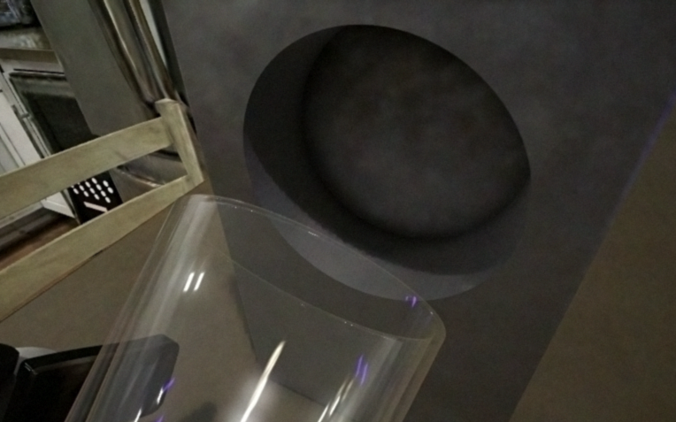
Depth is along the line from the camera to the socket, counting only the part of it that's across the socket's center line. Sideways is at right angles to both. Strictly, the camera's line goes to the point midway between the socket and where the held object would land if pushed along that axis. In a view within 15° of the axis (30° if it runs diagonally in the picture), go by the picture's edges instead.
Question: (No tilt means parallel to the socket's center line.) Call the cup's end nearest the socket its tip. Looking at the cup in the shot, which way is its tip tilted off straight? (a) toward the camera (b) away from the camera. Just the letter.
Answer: a
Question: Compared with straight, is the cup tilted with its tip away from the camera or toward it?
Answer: It's tilted with its tip toward the camera.
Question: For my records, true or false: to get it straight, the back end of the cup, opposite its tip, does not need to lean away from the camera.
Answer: True
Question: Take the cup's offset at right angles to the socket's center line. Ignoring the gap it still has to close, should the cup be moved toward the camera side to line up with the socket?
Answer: Yes
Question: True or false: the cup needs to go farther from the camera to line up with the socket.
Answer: False
